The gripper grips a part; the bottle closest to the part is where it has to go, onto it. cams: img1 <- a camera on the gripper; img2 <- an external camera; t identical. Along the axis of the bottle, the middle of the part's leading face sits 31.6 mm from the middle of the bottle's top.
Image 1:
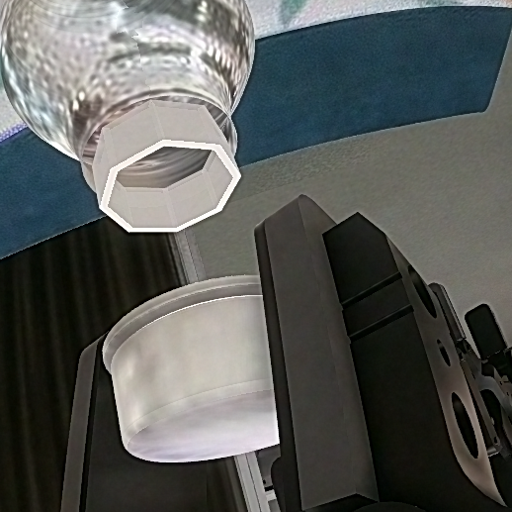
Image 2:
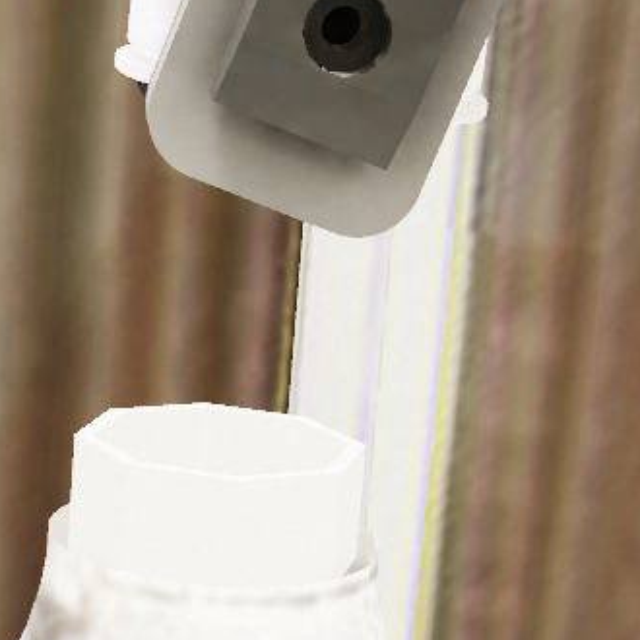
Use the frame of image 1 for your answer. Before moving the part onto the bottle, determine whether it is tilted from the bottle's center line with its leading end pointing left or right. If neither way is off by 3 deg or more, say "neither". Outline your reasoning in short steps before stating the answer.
Leading end at [215, 337]
10 mm back along its center line: [230, 405]
If it were straight, that would be at [234, 404]
The difference has a component of 3.4 px left
At about 7.57 px/mm, that's 3.4 / 7.57 = 0.4 mm
Its back end leans asin(0.4 / 10) = 2° that way, so its leading end points right
Answer: neither
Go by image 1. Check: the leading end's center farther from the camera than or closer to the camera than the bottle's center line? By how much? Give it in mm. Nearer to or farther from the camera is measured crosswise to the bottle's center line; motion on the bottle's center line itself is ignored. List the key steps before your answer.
Image 1: leading end at [215, 337], bottle at [170, 191]
Image 2: leading end at [299, 91], bottle at [222, 439]
Let g be the gap along the axis, d the offset away from image 1's camera, and s the offset to the right in image 1
s ≈ 0.3 mm
In image 1 it looks 20.9 mm out along the axis: 0.77 g + 0.64 d = 20.9
In image 2 it looks 4.3 mm across the axis (right is positive): -0.85 d - 0.52 s = 4.3
Solving: g = 31.5 mm, d = -5.2 mm
Answer: 5.2 mm closer
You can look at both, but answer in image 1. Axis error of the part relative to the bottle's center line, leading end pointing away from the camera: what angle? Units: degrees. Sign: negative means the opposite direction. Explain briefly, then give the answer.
If it were straight, the part would be seen about 67° from end-on
It's seen about 65° from end-on
Its back end leans 67 - 65 = 2° closer to the camera, so its leading end points farther from the camera
Answer: 2
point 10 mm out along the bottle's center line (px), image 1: [183, 234]
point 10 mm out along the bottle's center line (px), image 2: [230, 329]
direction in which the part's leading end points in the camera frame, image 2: [-0.13, 0.96, 0.25]
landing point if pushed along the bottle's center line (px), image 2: [270, 451]
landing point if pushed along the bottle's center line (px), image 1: [166, 172]
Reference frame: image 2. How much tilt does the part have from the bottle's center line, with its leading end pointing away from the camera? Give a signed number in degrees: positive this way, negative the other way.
-1
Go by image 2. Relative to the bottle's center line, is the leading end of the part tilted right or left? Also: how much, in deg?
3 deg left
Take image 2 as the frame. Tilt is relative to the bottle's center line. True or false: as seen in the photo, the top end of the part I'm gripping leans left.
False
